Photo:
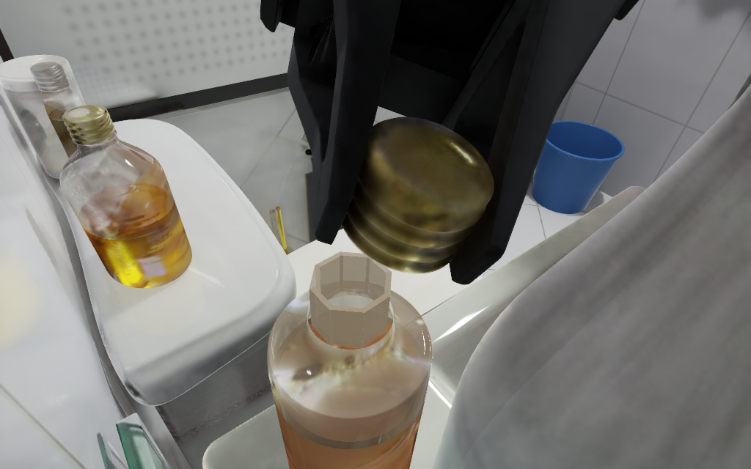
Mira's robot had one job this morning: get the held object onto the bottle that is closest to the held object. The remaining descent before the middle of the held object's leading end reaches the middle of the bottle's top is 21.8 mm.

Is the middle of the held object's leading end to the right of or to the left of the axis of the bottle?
right
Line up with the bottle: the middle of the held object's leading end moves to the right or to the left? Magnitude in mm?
left, 10.0 mm
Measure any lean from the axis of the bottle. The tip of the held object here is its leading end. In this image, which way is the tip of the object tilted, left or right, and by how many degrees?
Left, 15.0 degrees
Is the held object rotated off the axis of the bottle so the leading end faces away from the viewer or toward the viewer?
away
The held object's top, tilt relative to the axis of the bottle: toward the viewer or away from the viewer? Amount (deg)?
toward, 6.0°
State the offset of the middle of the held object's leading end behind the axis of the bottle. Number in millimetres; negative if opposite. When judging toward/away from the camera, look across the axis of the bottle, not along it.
-2.8
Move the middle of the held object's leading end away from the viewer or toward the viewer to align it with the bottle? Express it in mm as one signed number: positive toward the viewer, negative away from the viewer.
-2.8
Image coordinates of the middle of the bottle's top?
(351, 280)
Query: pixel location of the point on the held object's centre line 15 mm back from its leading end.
(428, 168)
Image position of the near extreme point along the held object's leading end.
(397, 271)
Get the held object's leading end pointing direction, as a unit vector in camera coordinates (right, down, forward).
[-0.31, 0.64, 0.71]
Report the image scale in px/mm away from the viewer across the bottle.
3.0
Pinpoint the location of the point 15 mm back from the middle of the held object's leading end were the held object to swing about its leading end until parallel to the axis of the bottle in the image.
(407, 160)
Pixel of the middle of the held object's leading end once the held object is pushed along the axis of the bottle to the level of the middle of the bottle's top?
(391, 291)
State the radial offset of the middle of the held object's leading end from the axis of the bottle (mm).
10.4 mm
